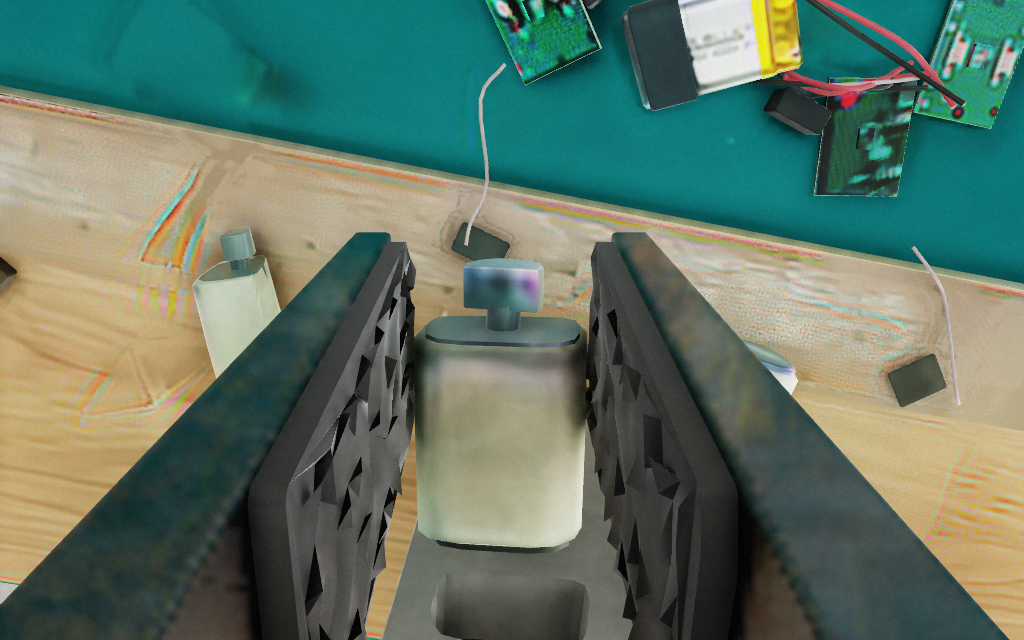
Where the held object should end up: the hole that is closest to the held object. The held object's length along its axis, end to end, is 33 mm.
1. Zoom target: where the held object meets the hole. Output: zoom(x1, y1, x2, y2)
zoom(170, 90, 720, 640)
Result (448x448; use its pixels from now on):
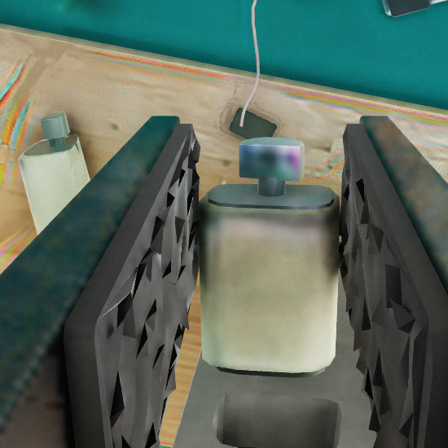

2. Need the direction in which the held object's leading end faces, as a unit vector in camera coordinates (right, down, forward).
[-0.01, 0.97, 0.26]

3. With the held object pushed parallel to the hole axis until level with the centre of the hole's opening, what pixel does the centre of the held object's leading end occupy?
(263, 438)

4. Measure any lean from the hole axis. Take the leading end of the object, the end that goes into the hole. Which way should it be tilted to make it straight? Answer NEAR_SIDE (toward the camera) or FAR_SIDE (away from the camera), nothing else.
FAR_SIDE

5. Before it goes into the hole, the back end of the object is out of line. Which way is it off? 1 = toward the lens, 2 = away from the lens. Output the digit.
2

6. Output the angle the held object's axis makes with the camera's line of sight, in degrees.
60

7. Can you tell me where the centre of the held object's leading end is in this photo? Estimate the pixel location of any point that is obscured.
(269, 358)

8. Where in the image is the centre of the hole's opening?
(278, 422)

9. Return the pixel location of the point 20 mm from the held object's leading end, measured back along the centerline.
(270, 234)

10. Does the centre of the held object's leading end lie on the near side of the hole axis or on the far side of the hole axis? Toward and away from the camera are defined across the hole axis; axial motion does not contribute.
near side

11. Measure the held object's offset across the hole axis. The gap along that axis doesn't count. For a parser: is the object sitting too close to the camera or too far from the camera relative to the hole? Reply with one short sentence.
It is too close to the camera.

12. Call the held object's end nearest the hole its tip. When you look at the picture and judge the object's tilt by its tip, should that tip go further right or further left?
The tip should go further left.
